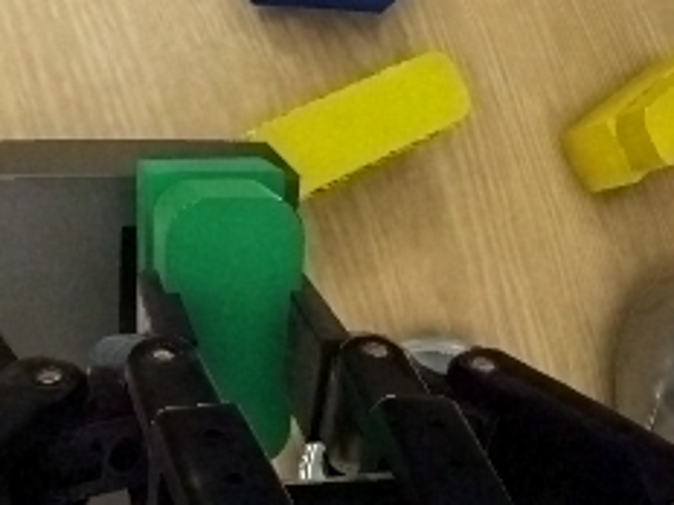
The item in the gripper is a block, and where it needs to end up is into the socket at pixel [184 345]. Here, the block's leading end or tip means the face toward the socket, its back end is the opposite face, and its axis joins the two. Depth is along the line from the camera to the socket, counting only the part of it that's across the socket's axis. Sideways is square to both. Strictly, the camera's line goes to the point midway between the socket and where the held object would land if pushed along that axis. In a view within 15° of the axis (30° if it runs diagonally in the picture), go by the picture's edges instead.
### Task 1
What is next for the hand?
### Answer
Tilt the block's back end 2° to the left and 5° further from the camera, pivoting on its leading end. Move the block 8.8 mm to the left and 18.0 mm further from the camera. Then slide it straight in.
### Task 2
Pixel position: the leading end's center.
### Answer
(200, 284)
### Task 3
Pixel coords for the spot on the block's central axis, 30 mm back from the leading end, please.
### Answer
(224, 327)
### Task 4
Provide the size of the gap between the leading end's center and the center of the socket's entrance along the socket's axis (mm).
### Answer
5.6 mm
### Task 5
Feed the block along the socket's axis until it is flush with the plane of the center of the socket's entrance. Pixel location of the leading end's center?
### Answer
(197, 275)
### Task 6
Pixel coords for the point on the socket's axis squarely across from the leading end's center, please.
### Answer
(187, 355)
